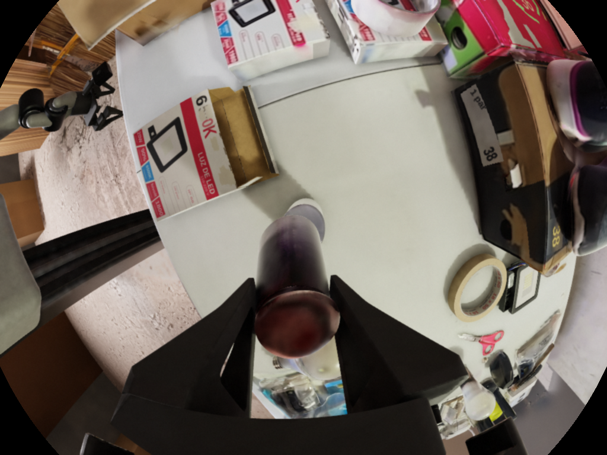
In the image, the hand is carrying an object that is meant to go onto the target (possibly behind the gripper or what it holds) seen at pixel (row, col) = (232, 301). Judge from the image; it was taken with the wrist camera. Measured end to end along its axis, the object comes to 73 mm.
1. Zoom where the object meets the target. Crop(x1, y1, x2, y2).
crop(180, 160, 380, 360)
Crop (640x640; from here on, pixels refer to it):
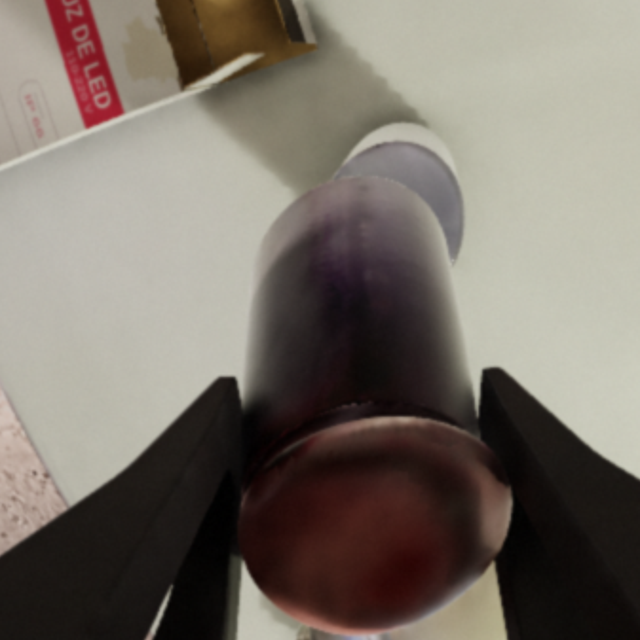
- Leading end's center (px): [348, 283]
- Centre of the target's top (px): [387, 233]
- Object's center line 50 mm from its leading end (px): [358, 463]
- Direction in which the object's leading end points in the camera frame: [-0.08, -0.47, 0.88]
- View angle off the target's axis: 15 degrees
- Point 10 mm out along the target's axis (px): [385, 243]
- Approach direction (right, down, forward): [0.04, -0.23, 0.97]
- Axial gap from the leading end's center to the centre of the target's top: 42.6 mm
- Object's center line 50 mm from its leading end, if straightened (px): [311, 395]
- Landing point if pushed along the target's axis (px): [365, 230]

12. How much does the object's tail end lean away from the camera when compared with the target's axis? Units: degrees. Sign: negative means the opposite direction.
12

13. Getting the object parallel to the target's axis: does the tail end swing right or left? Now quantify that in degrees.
Left, 11 degrees

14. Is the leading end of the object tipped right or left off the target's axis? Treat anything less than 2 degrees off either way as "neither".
Left

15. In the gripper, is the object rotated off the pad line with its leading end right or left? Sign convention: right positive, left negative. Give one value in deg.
-2
